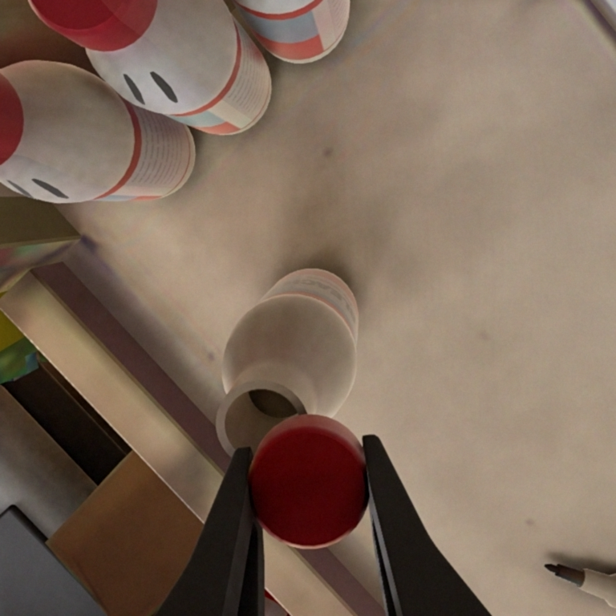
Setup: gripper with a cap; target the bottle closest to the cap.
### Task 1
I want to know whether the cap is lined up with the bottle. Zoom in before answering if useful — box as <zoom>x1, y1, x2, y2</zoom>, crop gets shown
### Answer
<zoom>100, 246, 470, 616</zoom>
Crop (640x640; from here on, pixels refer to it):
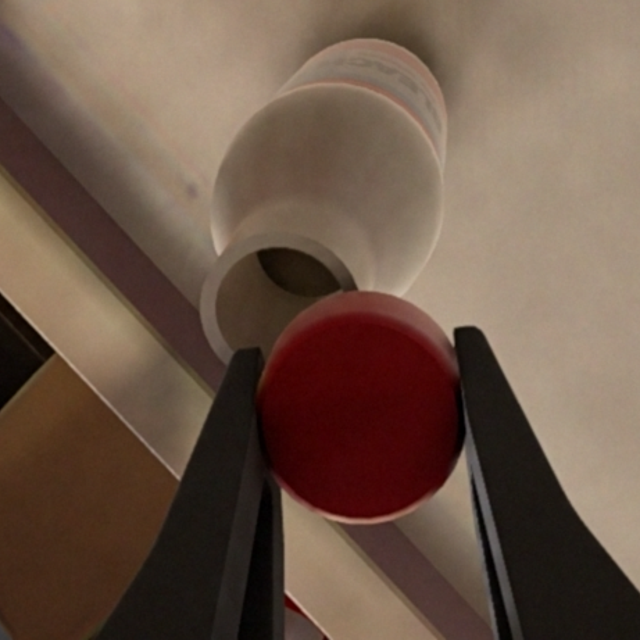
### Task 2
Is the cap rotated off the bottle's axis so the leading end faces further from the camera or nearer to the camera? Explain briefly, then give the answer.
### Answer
Leading end at (363, 389)
10 mm back along its center line: (361, 410)
If it were straight, that would be at (357, 424)
The difference has a component of 14.1 px nearer to the camera
At about 7.97 px/mm, that's 14.1 / 7.97 = 1.8 mm
Its tail end leans asin(1.8 / 10) = 10° that way, so its leading end points further from the camera
Answer: further
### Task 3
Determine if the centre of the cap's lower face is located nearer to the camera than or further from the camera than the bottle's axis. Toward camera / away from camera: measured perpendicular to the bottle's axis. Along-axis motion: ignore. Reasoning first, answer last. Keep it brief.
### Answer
Leading end at (363, 389), bottle at (280, 310)
Gap along the axis ≈ 4.5 mm
Pushed straight on, it lands at (366, 375)
Its miss has a component of 35.8 px further from the camera
Scale that way ≈ 7.29 px/mm
Offset = 35.8 / 7.29 = 4.9 mm
Answer: further
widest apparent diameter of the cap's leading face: 201 px
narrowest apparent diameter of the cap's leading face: 197 px
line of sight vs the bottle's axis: 22°
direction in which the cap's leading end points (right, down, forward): [0.04, 0.00, 1.00]
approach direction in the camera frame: [0.08, -0.17, 0.98]
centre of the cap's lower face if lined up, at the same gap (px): (275, 323)
